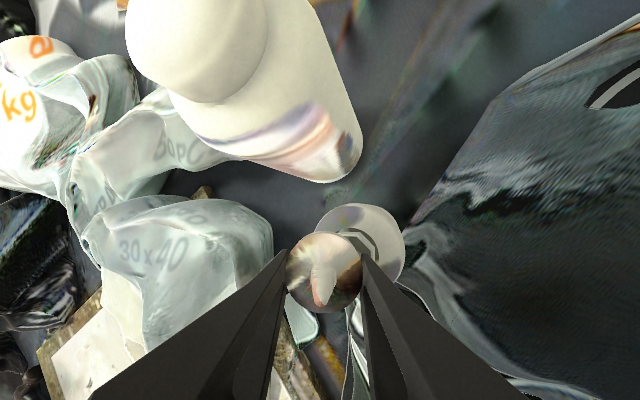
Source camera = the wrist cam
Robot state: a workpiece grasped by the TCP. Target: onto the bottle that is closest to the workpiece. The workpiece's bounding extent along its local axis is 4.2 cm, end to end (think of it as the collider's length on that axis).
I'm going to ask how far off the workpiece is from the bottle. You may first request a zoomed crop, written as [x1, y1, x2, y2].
[210, 190, 380, 360]
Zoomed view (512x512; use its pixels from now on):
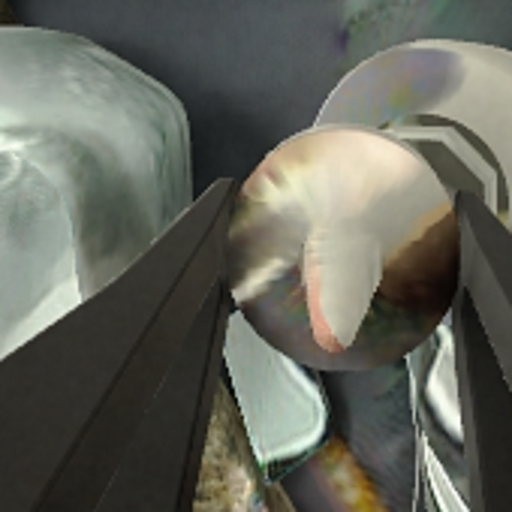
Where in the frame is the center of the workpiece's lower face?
(344, 228)
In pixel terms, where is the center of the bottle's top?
(414, 208)
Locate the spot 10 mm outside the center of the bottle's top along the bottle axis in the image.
(403, 221)
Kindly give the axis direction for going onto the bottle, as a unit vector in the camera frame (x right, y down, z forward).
[0.30, 0.03, 0.95]
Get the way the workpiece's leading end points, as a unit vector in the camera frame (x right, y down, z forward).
[0.05, 0.02, 1.00]
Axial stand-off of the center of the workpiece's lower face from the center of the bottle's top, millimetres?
15 mm
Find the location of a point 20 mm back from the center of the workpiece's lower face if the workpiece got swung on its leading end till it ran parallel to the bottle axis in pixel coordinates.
(305, 264)
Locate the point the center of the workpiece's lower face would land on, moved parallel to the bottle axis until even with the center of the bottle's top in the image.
(366, 208)
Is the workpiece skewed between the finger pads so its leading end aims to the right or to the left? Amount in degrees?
Right, 1.1°
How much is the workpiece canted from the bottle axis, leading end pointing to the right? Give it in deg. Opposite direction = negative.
-14.9
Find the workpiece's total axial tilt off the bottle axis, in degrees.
14.9°
